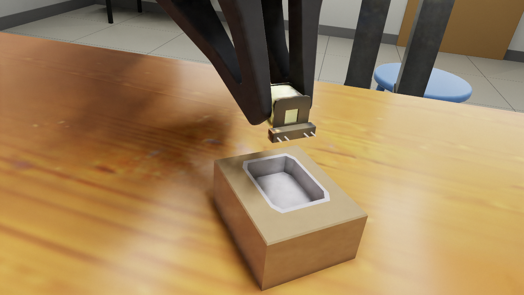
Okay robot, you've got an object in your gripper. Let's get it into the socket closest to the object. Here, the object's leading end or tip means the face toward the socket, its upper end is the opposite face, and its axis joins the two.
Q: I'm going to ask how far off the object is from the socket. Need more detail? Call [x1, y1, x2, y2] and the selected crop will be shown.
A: [190, 50, 390, 250]
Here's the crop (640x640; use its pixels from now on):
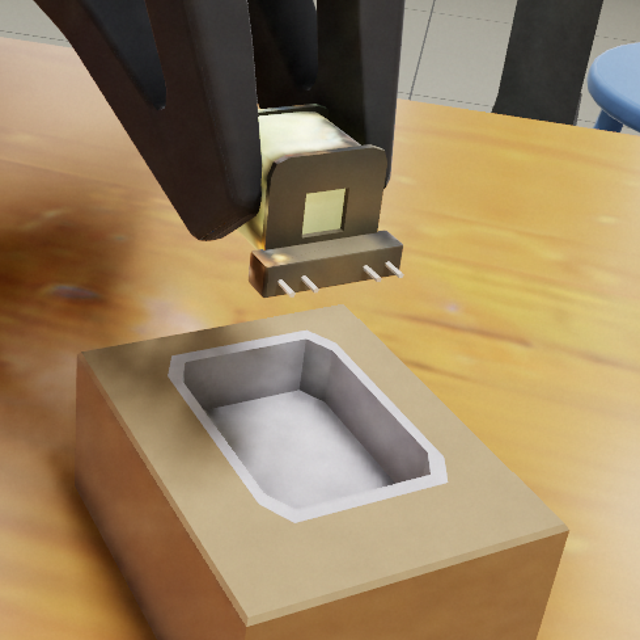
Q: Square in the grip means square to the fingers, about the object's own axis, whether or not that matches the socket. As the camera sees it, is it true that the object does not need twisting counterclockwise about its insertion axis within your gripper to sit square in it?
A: No
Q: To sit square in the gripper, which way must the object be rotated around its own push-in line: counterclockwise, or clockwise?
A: It must be rotated counterclockwise, by 1.5 degrees.
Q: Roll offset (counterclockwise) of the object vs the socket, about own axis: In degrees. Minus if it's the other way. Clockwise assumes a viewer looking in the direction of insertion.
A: -0.8
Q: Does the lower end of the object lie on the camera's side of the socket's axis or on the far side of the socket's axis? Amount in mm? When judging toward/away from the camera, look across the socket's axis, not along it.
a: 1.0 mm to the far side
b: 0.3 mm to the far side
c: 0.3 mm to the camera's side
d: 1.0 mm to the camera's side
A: a
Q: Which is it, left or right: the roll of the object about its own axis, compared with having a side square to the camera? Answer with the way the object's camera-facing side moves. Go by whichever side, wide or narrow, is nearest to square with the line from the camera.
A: Right
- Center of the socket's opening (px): (301, 415)
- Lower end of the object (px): (291, 246)
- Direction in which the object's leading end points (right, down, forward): [-0.07, 0.86, 0.51]
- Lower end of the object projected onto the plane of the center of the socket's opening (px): (271, 406)
